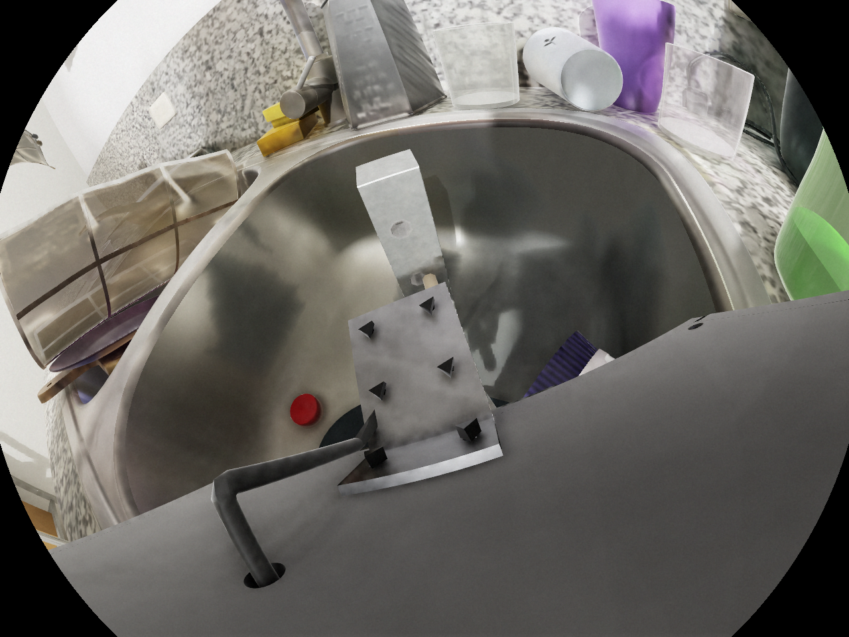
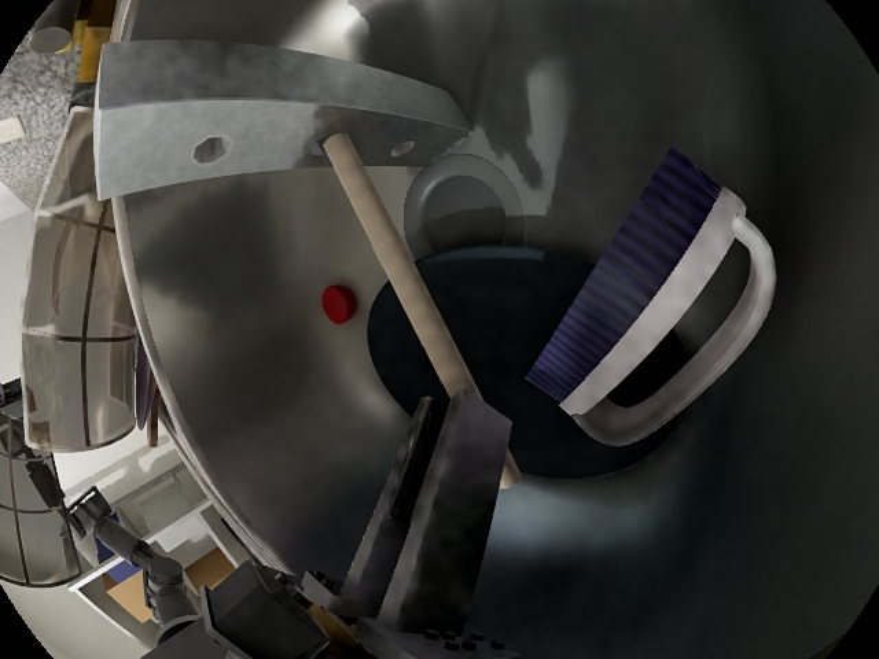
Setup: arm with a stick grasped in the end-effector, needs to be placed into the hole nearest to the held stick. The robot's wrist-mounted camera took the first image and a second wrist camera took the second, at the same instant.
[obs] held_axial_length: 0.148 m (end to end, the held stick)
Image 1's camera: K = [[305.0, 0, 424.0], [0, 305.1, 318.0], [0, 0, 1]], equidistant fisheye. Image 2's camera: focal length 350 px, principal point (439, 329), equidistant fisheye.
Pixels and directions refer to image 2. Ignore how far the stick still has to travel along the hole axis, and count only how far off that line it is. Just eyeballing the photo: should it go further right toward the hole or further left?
It should go further left.

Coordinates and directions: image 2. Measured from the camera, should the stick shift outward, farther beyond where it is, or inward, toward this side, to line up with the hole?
Outward
